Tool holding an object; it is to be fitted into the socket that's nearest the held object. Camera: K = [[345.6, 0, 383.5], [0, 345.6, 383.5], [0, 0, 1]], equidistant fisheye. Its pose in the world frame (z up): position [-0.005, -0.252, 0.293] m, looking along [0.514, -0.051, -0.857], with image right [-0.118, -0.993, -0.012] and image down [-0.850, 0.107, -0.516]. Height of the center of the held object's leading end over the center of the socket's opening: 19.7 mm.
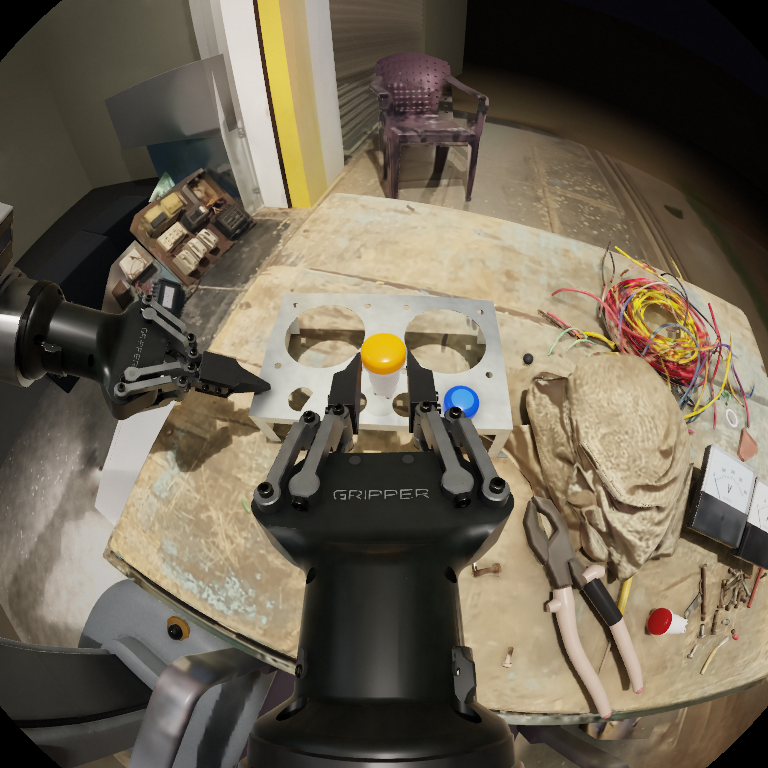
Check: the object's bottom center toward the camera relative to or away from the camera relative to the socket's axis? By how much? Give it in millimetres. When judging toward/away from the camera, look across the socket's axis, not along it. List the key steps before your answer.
Bottom at (384, 391), socket at (406, 404)
Gap along the axis ≈ 19.7 mm
Pushed straight in, it lands at (385, 404)
Its miss has a component of 1.0 px toward the camera
Scale that way ≈ 1.17 px/mm
Offset = 1.0 / 1.17 = 0.9 mm
=> 0.9 mm toward
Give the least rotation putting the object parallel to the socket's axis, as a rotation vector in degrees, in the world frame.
[0, -2, 0]
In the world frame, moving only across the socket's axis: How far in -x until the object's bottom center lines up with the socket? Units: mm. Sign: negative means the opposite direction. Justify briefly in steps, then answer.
Move right ≈ 16.1 mm, along [-0.17, -0.99, 0.00]
Move away from the camera ≈ 0.9 mm, along [0.99, -0.17, 0.00]
x: 16.1 × -0.17 + 0.9 × 0.99 = -1.8 mm
=> 1.8
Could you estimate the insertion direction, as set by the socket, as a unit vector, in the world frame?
[0.00, 0.00, -1.00]
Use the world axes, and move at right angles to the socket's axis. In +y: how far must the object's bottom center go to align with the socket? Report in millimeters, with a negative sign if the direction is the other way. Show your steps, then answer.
Move right ≈ 16.1 mm, along [-0.17, -0.99, 0.00]
Move away from the camera ≈ 0.9 mm, along [0.99, -0.17, 0.00]
y: 16.1 × -0.99 + 0.9 × -0.17 = -16.1 mm
=> -16.1
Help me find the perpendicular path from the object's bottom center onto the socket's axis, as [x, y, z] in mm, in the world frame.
[-1.9, -16.1, 0.0]
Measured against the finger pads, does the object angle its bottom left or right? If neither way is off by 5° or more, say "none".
none
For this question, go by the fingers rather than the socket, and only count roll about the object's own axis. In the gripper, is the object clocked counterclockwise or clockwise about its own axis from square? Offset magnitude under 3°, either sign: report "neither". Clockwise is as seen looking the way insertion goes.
Clockwise
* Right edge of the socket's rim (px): (420, 405)
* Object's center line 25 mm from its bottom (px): (384, 371)
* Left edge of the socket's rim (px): (392, 403)
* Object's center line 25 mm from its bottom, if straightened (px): (384, 372)
